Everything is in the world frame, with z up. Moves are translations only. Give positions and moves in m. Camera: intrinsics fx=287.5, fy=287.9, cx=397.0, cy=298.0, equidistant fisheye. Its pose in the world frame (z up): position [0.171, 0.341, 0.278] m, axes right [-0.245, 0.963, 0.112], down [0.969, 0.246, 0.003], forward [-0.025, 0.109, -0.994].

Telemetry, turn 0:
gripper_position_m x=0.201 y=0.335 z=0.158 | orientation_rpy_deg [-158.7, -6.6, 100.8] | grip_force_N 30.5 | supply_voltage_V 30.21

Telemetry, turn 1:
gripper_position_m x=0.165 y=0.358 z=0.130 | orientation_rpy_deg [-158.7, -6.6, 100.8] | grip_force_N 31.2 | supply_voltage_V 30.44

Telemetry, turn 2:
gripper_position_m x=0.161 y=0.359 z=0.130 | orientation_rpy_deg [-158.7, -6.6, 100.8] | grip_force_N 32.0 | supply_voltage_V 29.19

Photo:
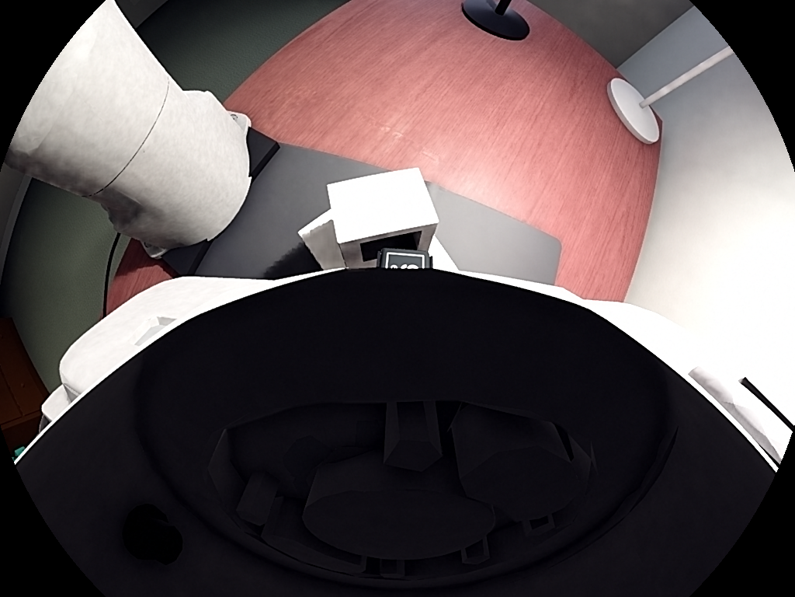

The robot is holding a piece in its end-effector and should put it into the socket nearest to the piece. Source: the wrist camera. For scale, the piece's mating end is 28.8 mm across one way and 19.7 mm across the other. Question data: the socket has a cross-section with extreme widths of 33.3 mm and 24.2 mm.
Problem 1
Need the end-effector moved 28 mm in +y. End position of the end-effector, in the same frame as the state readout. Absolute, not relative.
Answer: x=0.161 y=0.387 z=0.130
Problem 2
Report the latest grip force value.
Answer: 32.0 N
